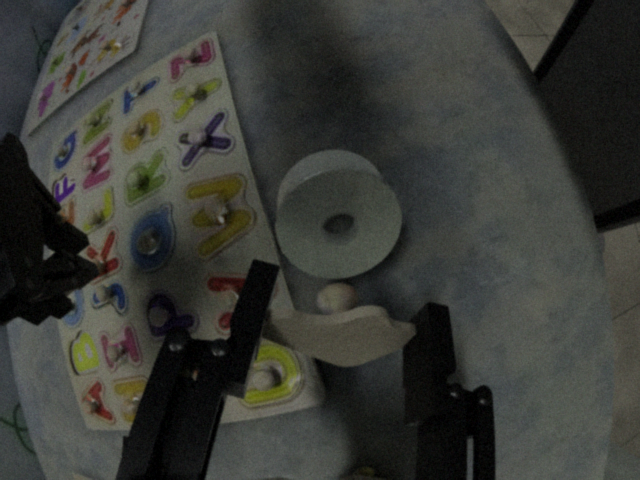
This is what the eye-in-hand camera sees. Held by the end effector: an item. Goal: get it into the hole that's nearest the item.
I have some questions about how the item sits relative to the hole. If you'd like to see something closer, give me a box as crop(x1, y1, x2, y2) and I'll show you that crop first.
crop(230, 190, 440, 400)
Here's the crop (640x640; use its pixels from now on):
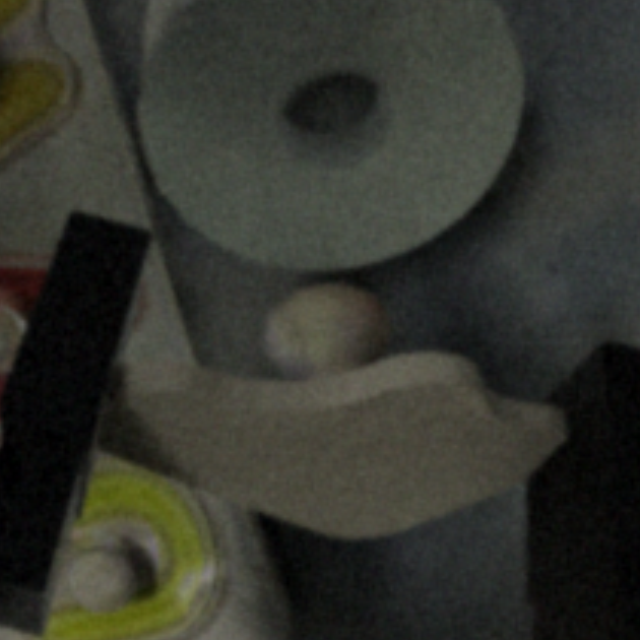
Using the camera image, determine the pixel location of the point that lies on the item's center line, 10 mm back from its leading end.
(335, 391)
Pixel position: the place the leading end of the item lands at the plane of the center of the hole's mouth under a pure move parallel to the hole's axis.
(289, 126)
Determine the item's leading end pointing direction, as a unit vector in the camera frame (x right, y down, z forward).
[-0.08, -0.71, 0.70]
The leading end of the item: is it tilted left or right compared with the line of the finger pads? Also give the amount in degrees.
12° left
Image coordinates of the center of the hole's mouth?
(336, 121)
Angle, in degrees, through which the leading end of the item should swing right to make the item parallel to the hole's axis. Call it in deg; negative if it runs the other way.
-3
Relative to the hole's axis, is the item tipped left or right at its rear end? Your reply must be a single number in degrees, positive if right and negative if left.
-3
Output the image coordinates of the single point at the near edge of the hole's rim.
(325, 70)
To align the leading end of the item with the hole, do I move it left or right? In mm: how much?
6 mm right
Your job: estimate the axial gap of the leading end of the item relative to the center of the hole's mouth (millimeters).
34
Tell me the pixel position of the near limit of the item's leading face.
(314, 273)
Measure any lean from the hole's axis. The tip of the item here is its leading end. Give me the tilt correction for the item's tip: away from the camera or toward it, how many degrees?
Away from the camera, 13°
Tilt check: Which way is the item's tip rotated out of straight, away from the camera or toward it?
The tip is rotated 13° toward the camera.
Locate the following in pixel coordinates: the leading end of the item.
(323, 304)
